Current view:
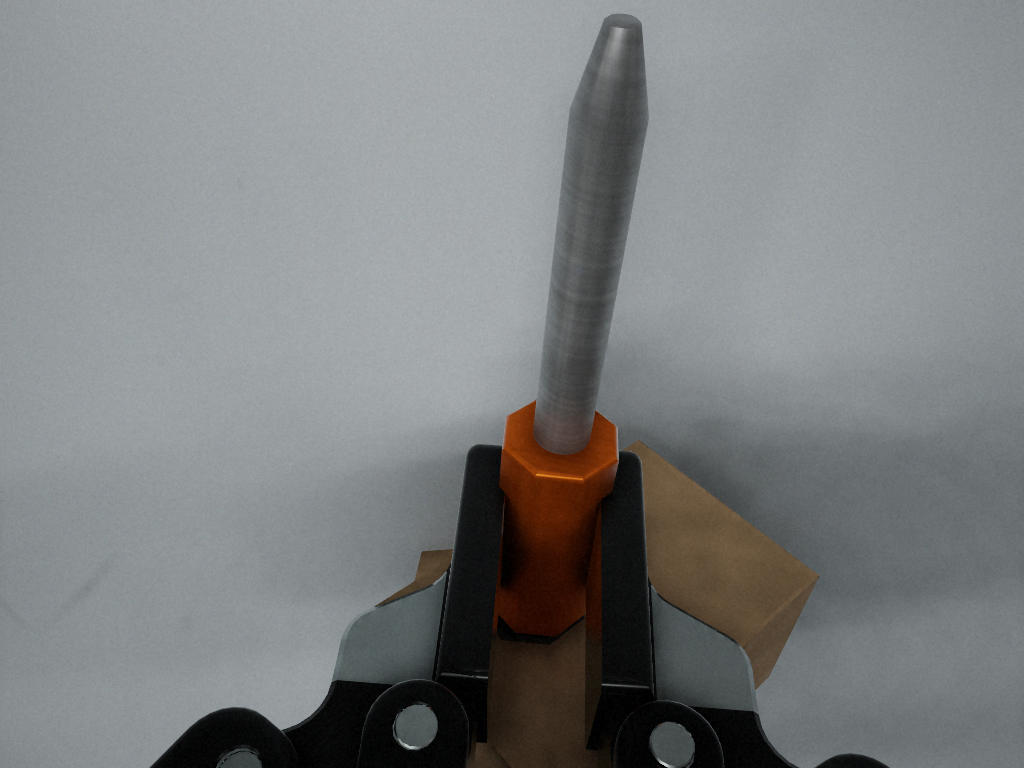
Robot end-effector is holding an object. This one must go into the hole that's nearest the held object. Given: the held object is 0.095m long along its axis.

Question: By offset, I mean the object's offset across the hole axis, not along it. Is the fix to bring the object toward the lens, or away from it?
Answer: Away from the lens, 2 mm.
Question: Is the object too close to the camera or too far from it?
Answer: Too close
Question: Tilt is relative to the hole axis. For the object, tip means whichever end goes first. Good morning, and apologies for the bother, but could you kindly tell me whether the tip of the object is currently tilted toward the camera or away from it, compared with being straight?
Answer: Away
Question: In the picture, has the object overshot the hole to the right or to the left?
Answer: It has overshot to the right.
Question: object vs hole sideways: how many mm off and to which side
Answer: 2 mm, right
